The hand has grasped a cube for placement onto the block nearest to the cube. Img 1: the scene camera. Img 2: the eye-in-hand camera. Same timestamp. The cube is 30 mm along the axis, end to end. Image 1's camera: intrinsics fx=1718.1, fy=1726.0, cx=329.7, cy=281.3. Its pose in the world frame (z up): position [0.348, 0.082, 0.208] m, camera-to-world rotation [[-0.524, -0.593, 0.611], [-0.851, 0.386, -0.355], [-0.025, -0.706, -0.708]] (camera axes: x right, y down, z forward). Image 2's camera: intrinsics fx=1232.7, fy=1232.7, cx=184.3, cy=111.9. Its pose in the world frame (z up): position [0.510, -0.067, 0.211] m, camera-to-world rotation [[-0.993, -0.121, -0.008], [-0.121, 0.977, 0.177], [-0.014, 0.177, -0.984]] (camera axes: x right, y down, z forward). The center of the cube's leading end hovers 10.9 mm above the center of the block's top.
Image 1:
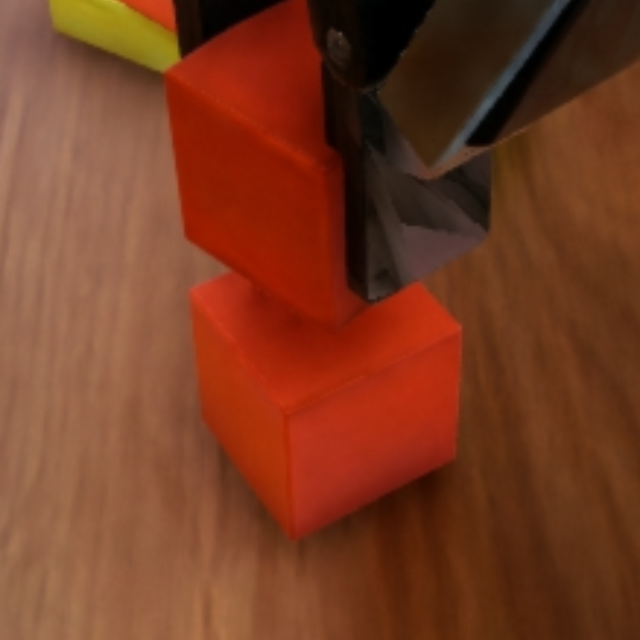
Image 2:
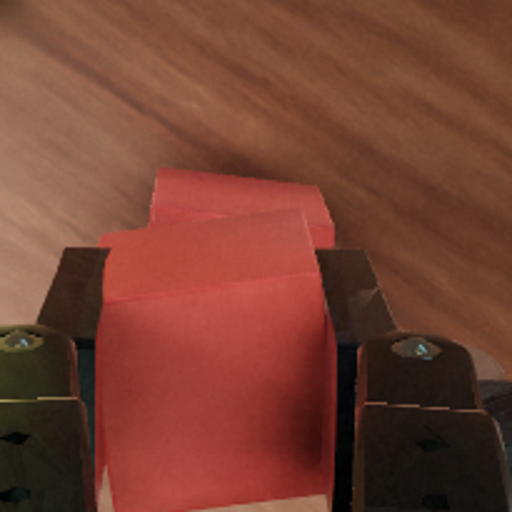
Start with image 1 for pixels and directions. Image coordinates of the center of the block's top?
[322, 307]
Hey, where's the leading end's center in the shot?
[326, 233]
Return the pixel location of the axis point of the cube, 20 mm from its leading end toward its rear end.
[321, 124]
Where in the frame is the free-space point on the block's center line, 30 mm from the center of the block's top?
[316, 148]
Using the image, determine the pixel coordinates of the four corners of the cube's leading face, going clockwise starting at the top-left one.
[181, 239], [321, 137], [471, 227], [332, 340]
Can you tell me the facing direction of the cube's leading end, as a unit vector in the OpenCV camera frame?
[0.04, 0.70, 0.71]
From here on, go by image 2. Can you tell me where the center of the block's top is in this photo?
[230, 309]
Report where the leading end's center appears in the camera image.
[214, 314]
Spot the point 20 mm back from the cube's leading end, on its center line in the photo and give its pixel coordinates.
[216, 368]
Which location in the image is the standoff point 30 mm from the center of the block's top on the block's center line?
[236, 387]
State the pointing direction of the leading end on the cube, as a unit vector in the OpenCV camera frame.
[0.01, -0.19, 0.98]
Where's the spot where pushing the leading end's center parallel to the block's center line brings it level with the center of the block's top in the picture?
[214, 290]
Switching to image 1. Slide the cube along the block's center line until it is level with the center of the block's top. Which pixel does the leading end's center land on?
[328, 287]
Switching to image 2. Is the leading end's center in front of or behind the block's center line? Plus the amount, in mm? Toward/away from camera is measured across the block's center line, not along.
3.3 mm in front
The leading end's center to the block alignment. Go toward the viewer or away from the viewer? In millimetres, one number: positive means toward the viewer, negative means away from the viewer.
-3.3
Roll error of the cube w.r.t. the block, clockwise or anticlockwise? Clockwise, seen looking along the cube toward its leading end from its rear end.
anticlockwise
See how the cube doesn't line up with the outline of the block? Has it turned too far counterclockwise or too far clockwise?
counterclockwise
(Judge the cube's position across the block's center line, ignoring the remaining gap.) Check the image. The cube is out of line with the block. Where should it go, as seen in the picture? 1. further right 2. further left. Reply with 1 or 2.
1
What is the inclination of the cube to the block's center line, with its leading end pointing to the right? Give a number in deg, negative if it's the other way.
0
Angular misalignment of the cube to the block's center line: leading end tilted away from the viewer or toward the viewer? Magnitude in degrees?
1 deg toward
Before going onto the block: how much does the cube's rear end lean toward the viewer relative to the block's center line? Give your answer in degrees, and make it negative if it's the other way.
-1
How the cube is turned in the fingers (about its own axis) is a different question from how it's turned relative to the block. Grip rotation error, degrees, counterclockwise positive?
+9°
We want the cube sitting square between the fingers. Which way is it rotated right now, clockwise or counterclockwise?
Right now it's rotated counterclockwise, by 9°.
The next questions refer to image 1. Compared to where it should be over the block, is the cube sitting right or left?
right
